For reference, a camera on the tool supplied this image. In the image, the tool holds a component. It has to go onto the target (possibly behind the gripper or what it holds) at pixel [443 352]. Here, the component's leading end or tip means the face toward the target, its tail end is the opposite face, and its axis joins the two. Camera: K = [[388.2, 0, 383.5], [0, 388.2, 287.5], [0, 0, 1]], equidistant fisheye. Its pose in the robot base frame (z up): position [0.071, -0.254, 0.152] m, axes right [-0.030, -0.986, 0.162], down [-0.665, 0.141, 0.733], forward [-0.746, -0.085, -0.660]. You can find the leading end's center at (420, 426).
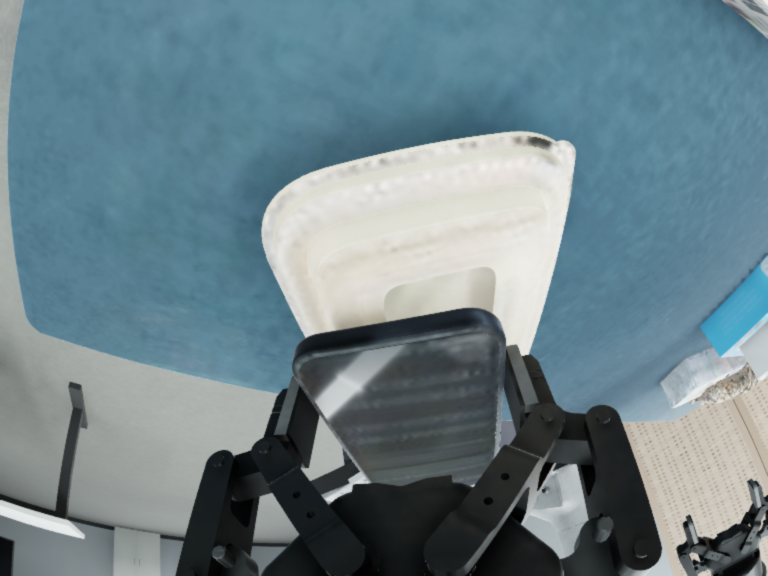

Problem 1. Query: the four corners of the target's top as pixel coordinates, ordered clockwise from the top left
(312, 265), (551, 215), (507, 393), (380, 424)
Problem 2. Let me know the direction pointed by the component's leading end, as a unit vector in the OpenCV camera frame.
[-0.02, -0.66, 0.75]
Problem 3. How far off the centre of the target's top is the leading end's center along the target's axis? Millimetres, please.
23.9 mm
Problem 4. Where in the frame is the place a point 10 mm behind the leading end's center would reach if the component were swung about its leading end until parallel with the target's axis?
(423, 443)
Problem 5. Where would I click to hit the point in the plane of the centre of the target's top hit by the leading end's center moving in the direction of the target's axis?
(411, 388)
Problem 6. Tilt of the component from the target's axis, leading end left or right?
right
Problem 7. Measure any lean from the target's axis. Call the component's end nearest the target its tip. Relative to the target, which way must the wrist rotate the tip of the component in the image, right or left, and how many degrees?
Left, 7 degrees
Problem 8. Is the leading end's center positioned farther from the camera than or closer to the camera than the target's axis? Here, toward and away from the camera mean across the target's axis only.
farther
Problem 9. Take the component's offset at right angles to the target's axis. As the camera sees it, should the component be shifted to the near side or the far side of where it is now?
the near side
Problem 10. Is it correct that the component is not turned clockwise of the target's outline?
Yes
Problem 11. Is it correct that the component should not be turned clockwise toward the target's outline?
No
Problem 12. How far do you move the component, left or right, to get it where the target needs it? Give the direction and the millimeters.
21.3 mm right
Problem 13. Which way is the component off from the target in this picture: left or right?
left
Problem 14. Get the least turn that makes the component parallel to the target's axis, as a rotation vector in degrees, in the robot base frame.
[8, -7, 0]
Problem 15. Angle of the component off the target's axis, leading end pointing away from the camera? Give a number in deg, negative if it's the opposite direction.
8
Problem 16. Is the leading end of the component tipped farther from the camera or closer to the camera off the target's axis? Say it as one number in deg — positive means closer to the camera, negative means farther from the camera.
-8
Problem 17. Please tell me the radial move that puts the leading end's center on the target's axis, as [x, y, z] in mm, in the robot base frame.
[33.5, -15.4, 0.0]
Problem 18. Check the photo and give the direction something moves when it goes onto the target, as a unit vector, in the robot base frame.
[0.00, 0.00, -1.00]
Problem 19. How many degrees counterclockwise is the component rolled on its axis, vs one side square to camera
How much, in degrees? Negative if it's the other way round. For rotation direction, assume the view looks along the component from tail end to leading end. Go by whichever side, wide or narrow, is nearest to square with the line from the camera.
5
